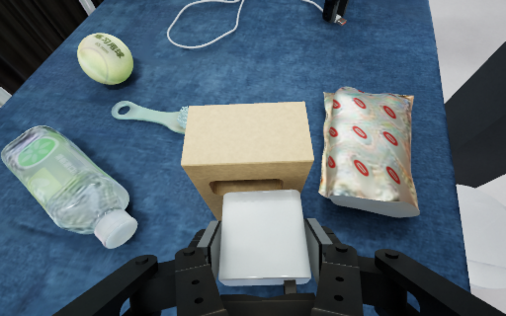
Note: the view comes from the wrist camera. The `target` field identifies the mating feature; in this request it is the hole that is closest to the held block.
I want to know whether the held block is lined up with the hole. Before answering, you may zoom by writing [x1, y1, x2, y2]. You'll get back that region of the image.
[160, 116, 360, 316]
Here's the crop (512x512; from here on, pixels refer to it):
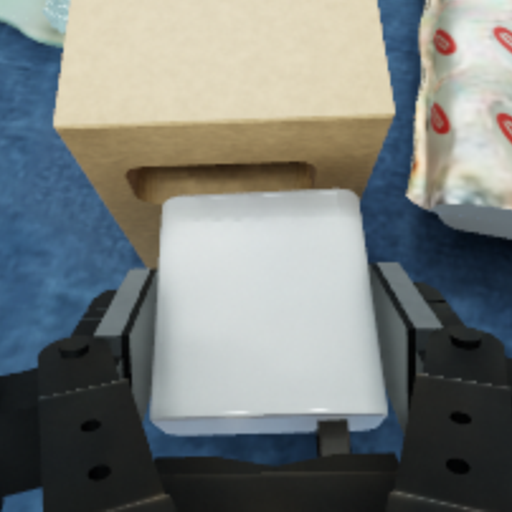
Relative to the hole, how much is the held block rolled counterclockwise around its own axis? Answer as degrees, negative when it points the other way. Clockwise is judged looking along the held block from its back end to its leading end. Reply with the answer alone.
2
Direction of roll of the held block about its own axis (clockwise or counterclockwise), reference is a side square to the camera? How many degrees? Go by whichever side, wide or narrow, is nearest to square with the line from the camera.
counterclockwise, 1°
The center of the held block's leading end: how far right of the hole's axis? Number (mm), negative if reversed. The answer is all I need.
10
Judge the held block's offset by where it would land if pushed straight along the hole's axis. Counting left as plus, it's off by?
-10 mm
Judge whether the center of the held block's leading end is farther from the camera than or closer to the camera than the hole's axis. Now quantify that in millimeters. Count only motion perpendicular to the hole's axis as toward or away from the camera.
closer, 2 mm
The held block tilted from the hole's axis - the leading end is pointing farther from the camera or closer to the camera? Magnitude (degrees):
farther, 6°
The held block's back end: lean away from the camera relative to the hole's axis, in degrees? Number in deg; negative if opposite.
-6
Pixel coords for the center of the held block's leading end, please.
(260, 213)
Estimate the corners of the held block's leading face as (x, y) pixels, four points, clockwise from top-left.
(158, 194), (360, 185), (351, 229), (175, 236)
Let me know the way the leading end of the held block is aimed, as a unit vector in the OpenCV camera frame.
[-0.02, -0.82, 0.57]
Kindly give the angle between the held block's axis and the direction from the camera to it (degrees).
65°
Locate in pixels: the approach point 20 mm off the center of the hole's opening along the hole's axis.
(222, 255)
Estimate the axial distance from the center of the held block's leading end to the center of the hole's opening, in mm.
9 mm
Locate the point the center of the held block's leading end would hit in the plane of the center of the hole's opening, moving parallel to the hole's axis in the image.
(259, 180)
